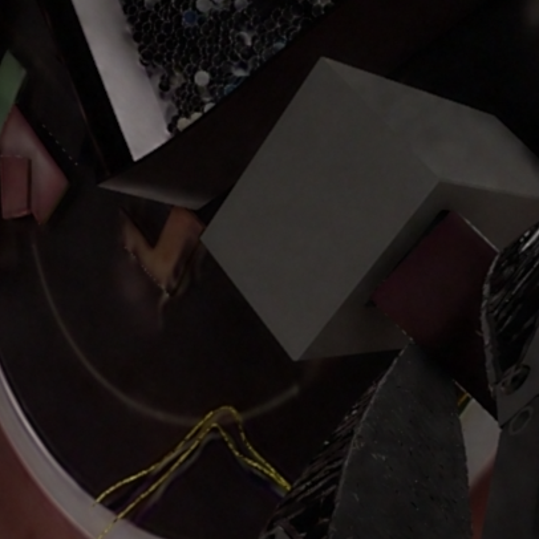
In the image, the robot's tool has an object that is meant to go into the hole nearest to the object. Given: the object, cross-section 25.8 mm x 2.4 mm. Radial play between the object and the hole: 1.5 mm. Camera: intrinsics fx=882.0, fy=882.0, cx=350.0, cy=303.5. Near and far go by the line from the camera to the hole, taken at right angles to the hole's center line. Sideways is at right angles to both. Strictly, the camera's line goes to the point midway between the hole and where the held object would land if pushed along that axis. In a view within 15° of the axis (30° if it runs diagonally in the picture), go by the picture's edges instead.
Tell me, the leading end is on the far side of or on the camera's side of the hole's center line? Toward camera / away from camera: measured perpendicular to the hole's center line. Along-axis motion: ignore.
camera's side
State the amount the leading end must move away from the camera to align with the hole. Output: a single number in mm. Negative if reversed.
5.8
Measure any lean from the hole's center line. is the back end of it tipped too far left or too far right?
right
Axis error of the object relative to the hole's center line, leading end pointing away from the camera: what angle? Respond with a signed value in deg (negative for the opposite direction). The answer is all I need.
-18
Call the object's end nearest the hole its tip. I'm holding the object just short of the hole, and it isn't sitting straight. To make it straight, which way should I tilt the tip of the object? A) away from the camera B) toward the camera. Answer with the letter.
A
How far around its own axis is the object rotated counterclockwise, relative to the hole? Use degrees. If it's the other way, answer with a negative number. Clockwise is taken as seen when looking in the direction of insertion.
-14
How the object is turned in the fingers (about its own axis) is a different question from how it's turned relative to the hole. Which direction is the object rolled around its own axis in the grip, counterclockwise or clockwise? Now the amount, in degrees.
clockwise, 11°
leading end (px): (410, 252)
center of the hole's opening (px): (407, 260)
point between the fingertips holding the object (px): (474, 312)
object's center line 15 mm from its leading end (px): (461, 302)
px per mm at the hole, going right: 4.6
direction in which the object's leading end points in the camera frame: [-0.71, -0.70, 0.10]
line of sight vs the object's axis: 85°
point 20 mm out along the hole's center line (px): (466, 326)
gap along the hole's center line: 1.7 mm
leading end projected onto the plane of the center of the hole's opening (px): (405, 247)
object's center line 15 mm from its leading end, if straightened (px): (455, 303)
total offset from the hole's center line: 6.0 mm
